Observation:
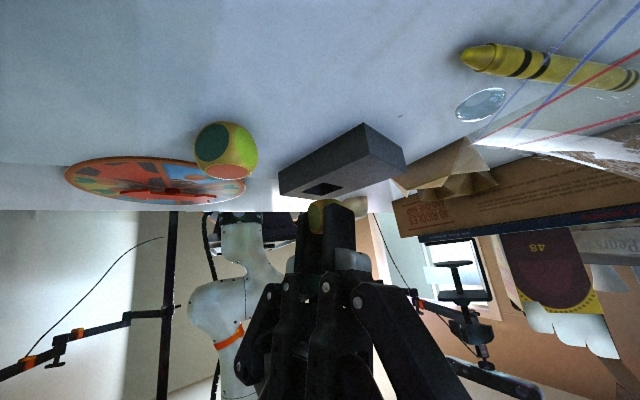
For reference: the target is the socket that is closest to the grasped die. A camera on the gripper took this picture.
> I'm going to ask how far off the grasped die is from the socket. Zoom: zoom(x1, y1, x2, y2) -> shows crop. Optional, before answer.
zoom(270, 140, 370, 240)
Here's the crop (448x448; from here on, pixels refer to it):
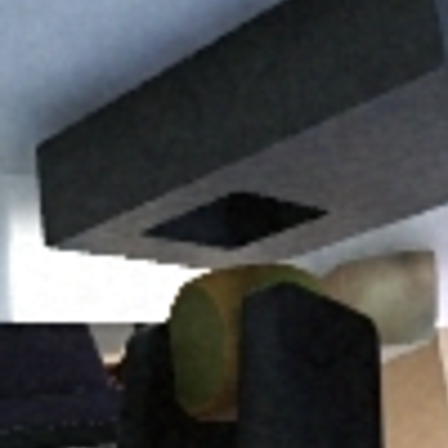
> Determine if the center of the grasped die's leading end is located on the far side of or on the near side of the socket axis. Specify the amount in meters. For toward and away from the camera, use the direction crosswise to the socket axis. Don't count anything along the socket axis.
Hard to tell from this view: probably between 0.0070 m to the near side and 0.0030 m to the far side. A closer look or another angle would help.
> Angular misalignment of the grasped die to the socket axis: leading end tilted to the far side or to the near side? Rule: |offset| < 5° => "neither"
neither
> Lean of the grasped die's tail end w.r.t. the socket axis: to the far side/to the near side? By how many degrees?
1° to the near side
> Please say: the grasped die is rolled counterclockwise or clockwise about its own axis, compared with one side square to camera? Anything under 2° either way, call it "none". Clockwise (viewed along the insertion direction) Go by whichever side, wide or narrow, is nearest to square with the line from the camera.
Clockwise
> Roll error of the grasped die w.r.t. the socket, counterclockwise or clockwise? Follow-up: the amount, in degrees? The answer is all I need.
15° counterclockwise
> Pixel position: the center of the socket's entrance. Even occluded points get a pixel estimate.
(235, 223)
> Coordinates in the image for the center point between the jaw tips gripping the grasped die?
(246, 326)
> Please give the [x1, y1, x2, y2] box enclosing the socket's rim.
[135, 189, 334, 250]
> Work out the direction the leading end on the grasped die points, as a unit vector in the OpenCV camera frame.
[-0.12, -0.96, 0.26]
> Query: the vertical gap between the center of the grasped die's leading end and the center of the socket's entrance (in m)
0.0090
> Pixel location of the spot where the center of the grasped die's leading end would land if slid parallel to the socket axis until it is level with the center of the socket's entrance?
(235, 222)
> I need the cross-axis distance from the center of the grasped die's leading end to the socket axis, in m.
0.0003
